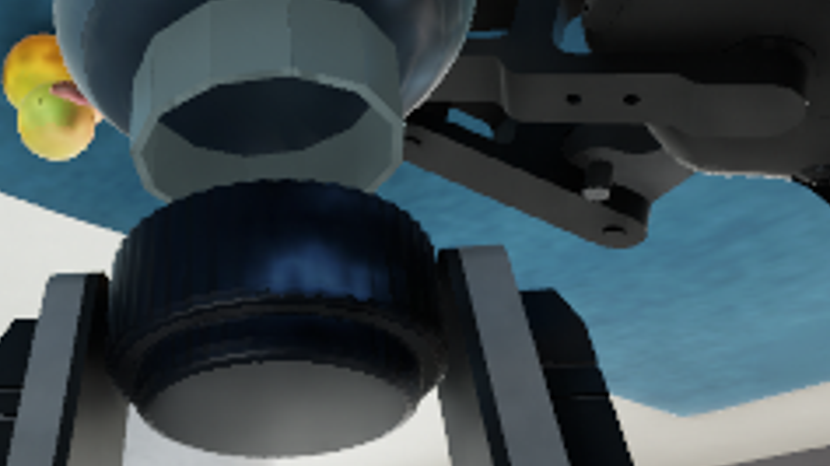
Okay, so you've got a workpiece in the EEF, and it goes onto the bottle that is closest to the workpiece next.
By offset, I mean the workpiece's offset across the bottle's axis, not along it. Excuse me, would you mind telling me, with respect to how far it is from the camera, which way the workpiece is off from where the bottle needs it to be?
Too far from the camera
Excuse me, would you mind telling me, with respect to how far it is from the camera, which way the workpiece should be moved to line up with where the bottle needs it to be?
Nearer the camera
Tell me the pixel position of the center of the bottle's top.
[265, 159]
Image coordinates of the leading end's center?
[269, 272]
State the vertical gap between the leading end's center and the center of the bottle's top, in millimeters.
13.4 mm
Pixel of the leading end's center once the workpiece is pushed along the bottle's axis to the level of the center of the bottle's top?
[265, 186]
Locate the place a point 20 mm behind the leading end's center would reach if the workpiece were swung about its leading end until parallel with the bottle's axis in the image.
[275, 418]
